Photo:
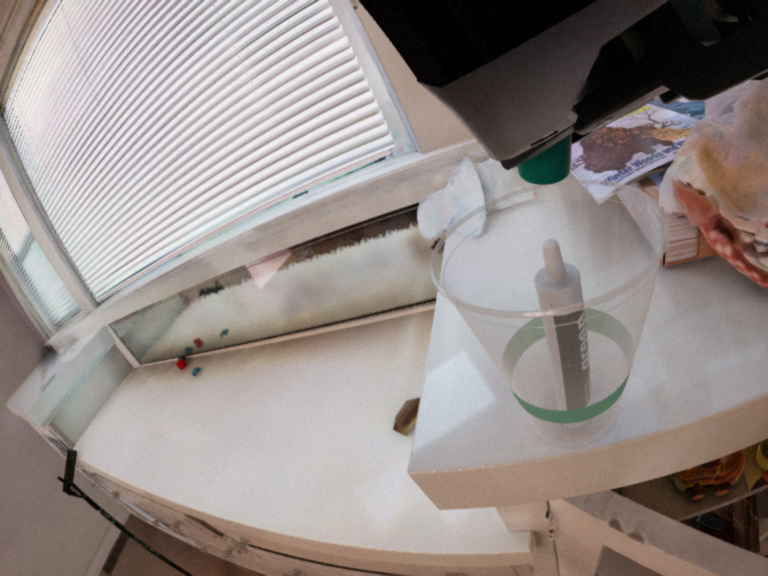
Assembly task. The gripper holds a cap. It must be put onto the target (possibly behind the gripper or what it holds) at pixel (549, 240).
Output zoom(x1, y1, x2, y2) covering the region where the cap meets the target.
zoom(490, 140, 640, 290)
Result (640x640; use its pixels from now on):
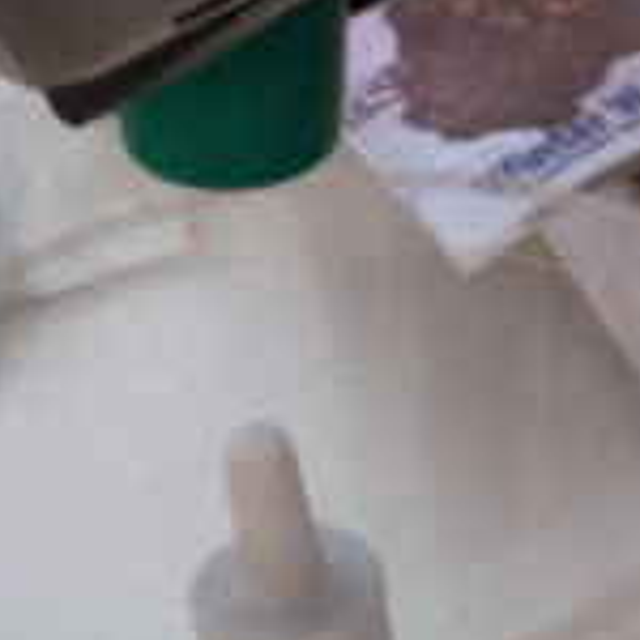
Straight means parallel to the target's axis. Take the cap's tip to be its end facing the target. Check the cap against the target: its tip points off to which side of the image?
Left
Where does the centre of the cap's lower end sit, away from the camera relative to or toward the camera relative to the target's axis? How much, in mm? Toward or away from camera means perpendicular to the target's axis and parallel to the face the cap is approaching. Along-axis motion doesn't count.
3.5 mm toward
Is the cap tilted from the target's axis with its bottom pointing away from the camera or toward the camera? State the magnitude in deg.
11° away
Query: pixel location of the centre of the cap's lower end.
(233, 129)
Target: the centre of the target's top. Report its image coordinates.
(252, 427)
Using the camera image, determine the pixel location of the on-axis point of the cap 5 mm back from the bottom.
(230, 69)
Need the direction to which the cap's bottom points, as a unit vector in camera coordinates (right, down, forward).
[0.28, 0.67, 0.68]
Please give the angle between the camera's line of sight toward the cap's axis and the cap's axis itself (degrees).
61
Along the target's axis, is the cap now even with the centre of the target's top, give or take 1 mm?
No
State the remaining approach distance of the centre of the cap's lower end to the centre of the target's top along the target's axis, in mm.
26.4 mm
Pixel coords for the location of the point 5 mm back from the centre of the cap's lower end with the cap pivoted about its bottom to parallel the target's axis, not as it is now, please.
(215, 66)
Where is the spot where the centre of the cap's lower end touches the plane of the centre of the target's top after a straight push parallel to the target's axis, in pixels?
(305, 438)
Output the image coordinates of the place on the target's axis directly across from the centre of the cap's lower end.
(175, 128)
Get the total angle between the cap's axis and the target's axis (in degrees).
16
